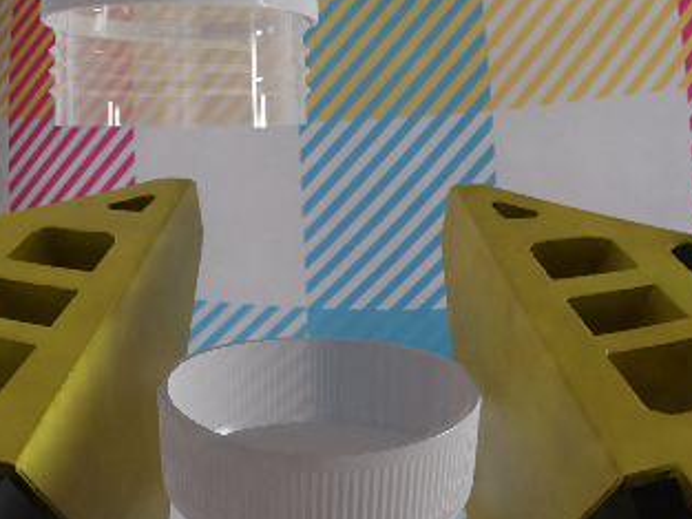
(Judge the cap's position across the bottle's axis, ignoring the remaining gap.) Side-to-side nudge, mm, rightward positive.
-16.4 mm
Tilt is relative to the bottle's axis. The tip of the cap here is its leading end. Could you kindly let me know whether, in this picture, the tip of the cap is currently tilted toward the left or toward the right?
The tip is tilted toward the right.
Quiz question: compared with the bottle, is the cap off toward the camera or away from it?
Toward it
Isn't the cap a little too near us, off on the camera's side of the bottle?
Yes
